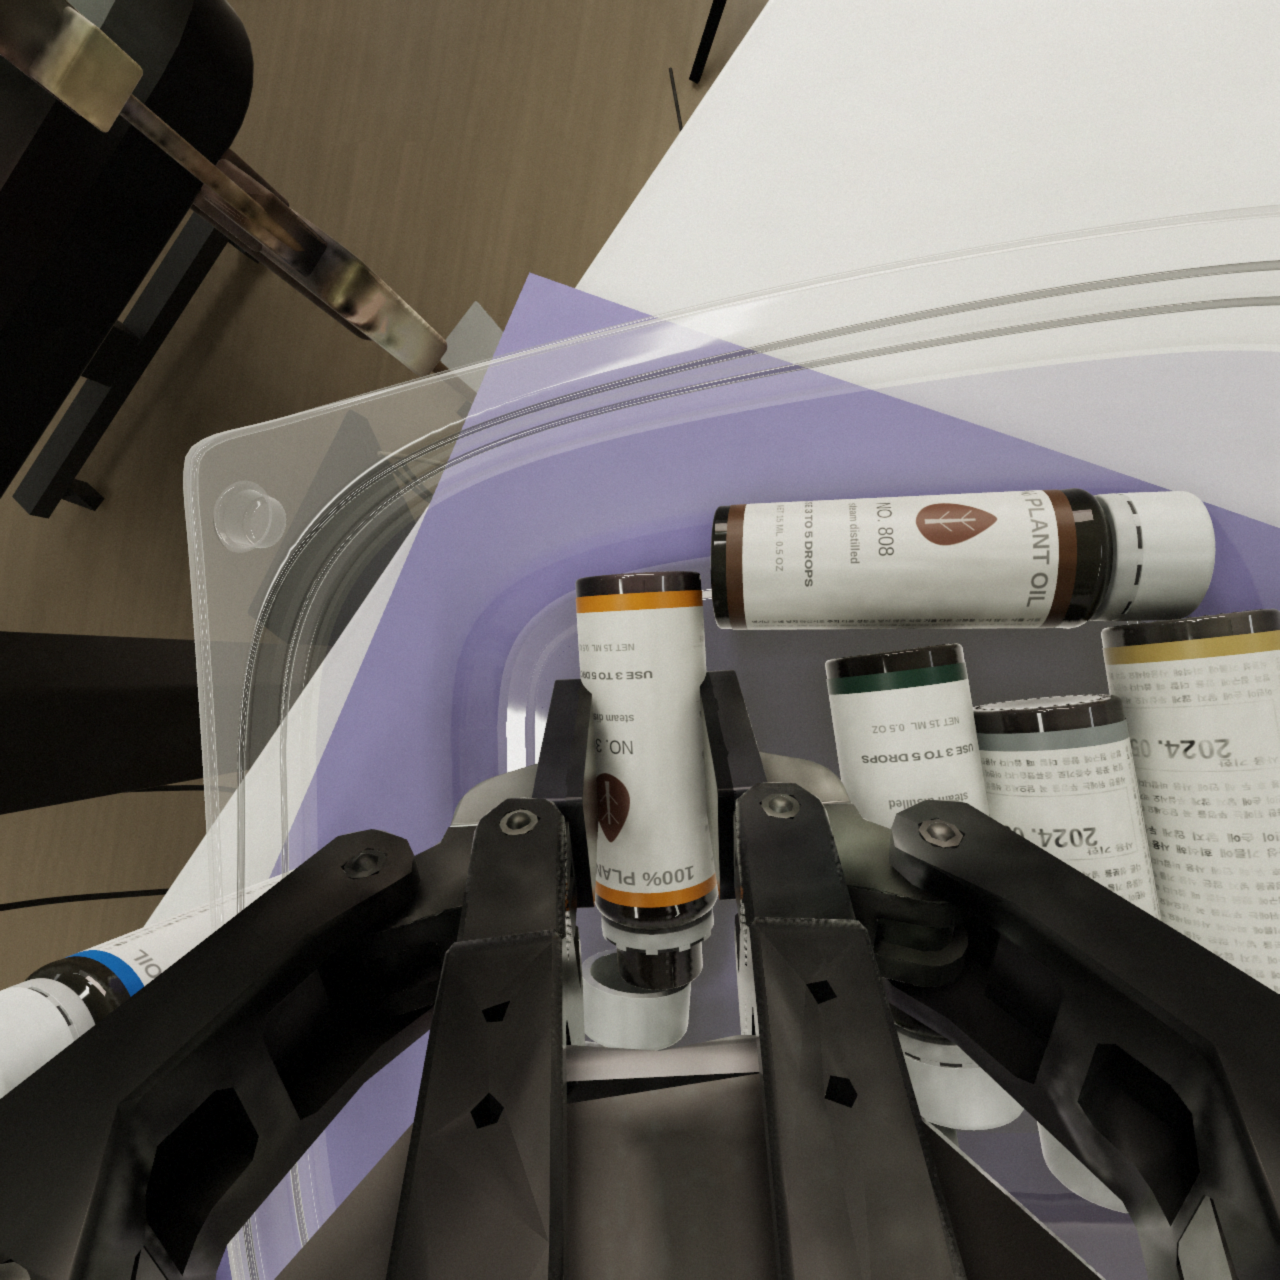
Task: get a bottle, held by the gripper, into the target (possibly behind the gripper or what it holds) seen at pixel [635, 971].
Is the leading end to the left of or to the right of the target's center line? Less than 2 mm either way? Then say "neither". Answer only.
Right

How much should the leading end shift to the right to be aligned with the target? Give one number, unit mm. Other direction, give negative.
-4.7

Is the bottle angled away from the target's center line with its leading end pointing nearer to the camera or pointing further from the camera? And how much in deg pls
Further, 4 degrees

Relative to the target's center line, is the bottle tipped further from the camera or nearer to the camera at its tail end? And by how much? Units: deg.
Nearer, 4 degrees

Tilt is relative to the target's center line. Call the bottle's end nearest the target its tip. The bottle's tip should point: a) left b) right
a

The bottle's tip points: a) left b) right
b

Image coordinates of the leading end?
[660, 967]

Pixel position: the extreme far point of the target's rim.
[637, 951]

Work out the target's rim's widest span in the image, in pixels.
92 px

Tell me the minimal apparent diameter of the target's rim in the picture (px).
41 px

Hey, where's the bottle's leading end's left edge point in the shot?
[618, 969]

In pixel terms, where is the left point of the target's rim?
[589, 967]

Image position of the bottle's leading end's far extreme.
[660, 947]

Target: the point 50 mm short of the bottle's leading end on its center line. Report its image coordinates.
[645, 710]

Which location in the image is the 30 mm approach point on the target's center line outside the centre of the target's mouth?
[645, 816]

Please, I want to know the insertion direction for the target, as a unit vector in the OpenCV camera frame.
[-0.06, 1.00, -0.02]

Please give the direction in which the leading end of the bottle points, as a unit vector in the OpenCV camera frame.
[0.06, 1.00, 0.05]

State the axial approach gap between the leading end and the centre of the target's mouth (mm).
1.3 mm

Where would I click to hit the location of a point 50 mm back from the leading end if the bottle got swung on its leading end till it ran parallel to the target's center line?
[676, 709]

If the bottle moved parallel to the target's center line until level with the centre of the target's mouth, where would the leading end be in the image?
[659, 974]
